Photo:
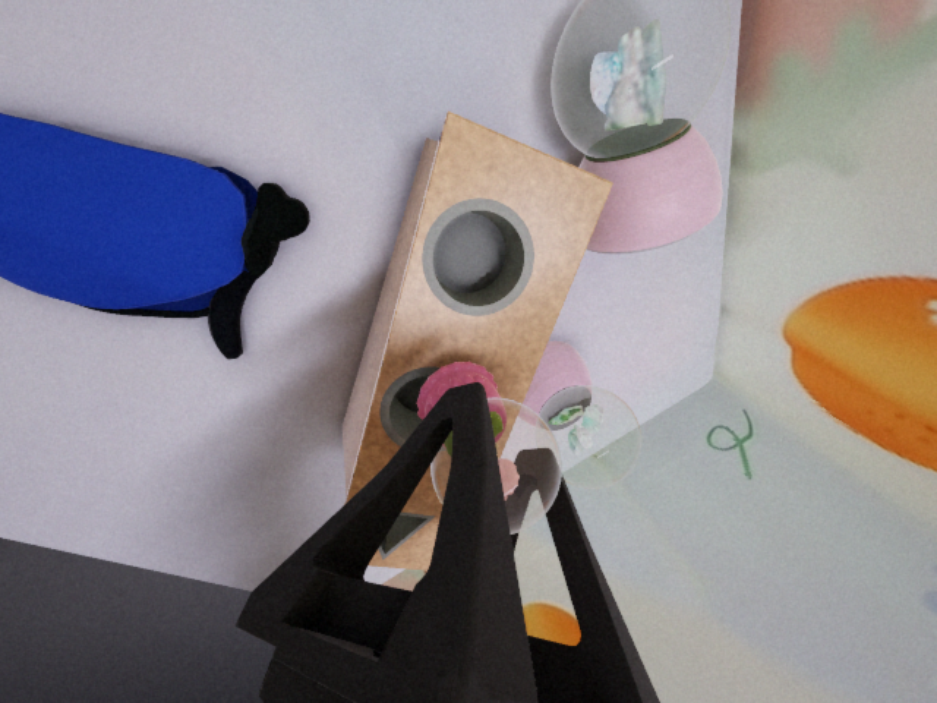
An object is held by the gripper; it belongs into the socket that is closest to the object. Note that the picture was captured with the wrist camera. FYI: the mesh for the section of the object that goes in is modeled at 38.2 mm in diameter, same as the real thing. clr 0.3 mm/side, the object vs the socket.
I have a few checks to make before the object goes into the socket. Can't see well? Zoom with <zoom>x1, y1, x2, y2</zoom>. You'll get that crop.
<zoom>360, 280, 620, 540</zoom>
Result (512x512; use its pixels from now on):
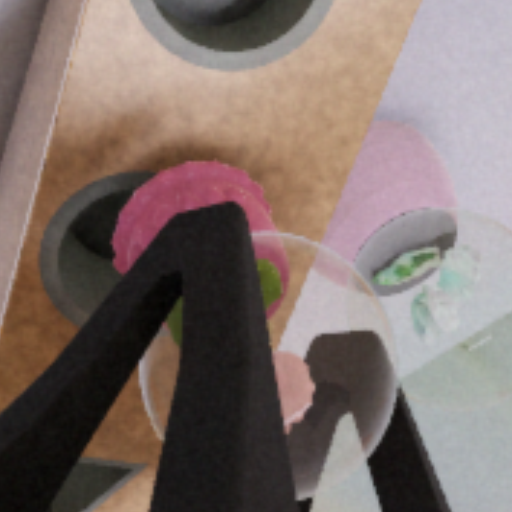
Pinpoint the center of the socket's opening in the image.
(139, 260)
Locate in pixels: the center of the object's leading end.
(190, 229)
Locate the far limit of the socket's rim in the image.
(151, 325)
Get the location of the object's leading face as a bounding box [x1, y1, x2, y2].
[110, 157, 264, 295]
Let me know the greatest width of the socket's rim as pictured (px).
160 px
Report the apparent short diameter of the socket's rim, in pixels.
137 px
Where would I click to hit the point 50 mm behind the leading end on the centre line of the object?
(283, 388)
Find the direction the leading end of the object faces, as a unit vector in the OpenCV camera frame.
[-0.34, -0.43, 0.84]
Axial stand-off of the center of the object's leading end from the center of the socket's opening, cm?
0.71 cm
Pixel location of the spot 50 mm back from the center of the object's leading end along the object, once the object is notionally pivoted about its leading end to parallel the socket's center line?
(228, 374)
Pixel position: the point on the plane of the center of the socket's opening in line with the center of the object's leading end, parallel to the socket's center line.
(187, 215)
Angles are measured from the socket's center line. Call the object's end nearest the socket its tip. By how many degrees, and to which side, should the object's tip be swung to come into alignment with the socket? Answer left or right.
10 degrees, right
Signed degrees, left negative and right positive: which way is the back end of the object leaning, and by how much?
+10°
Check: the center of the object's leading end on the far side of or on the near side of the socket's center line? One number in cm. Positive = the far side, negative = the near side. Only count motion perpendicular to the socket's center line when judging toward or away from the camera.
-0.97
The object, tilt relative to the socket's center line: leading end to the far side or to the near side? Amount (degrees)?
Near side, 7°
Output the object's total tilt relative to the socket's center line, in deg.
13°
